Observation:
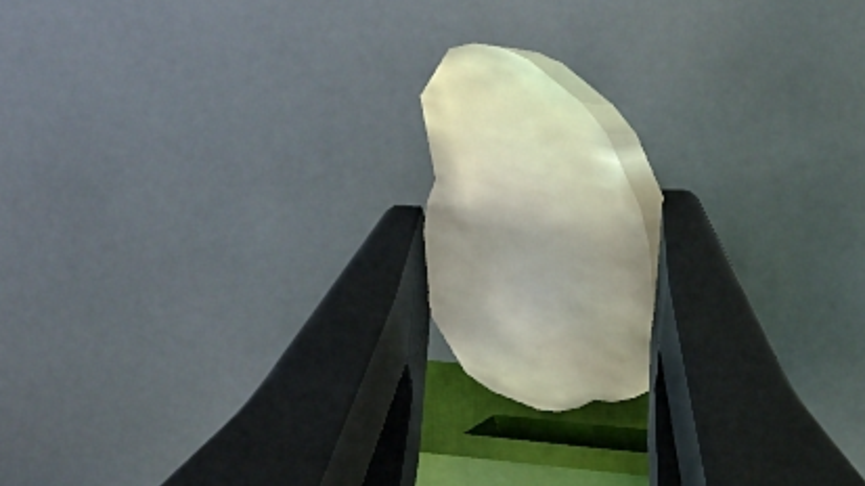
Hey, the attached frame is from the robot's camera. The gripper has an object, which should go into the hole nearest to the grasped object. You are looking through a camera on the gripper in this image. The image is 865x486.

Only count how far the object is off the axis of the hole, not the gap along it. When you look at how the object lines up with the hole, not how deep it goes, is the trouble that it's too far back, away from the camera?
Yes
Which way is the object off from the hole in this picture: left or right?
left
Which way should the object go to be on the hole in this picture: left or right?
right
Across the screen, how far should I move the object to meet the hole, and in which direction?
1.6 mm to the right
